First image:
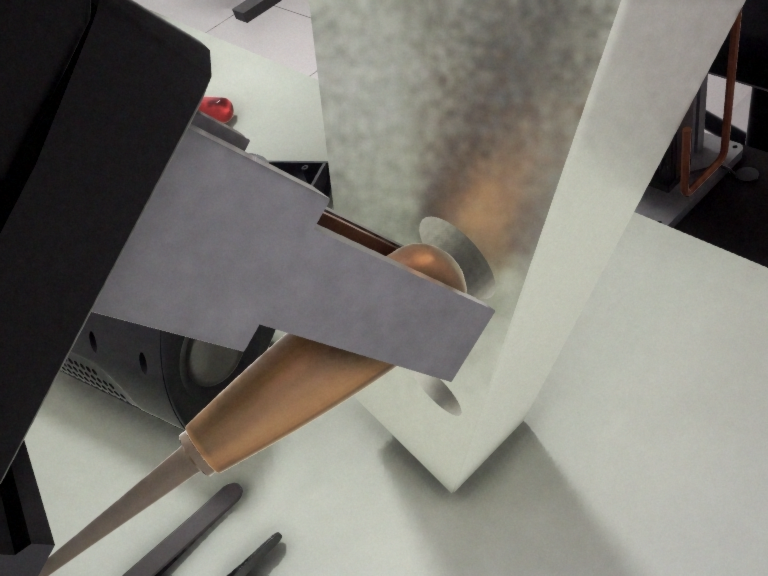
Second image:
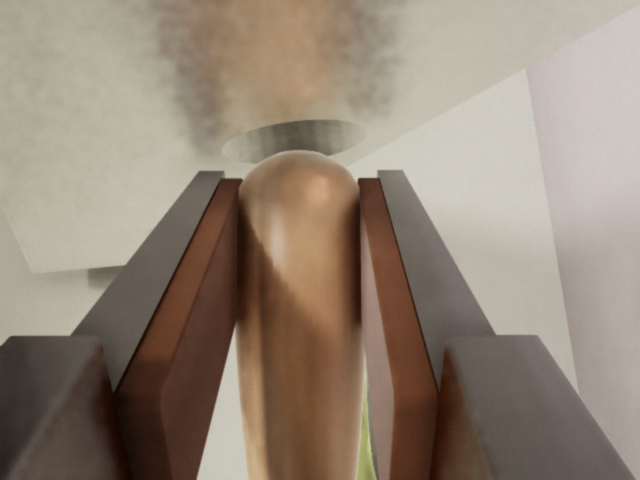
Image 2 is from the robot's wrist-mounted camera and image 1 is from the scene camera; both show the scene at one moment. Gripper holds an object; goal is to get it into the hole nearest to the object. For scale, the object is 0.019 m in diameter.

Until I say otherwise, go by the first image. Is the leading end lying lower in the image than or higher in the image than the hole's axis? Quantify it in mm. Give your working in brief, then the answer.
Leading end at (454, 263), hole at (456, 258)
Gap along the axis ≈ 1.2 mm
Pushed straight in, it lands at (458, 260)
Its miss has a component of 2.9 px down in the image
Scale that way ≈ 4.93 px/mm
Offset = 2.9 / 4.93 = 0.6 mm
So: 0.6 mm lower
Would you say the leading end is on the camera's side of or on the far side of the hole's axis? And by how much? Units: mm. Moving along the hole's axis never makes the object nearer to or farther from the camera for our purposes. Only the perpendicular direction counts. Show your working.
The first image: leading end at (454, 263), hole at (456, 258)
The second image: leading end at (299, 152), hole at (295, 144)
Let g be the gap along the axis, d the offset away from the first image's camera, and s the offset downward in the first image
s ≈ 0.6 mm
In the first image it looks 1.0 mm out along the axis: 0.91 g + 0.41 d = 1.0
In the second image it looks 0.6 mm across the axis (right is positive): -0.69 d + 0.72 s = 0.6
Solving: g = 1.2 mm, d = -0.2 mm
So: 0.2 mm to the camera's side
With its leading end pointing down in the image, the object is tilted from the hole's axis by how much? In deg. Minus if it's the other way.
+5
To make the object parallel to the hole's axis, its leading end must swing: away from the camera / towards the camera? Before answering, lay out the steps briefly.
If it were straight, the object would be seen about 66° from end-on
It's seen about 72° from end-on
Its rear end leans 72 - 66 = 6° away from the camera, so its leading end points towards the camera
So: away
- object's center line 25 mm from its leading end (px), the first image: (356, 337)
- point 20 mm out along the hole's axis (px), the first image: (385, 321)
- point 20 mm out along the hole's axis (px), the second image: (312, 281)
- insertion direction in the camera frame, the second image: [-0.13, -0.99, 0.10]
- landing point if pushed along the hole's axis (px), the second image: (298, 144)
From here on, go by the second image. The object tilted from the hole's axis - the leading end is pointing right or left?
right
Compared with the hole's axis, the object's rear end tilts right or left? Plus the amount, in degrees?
7° left
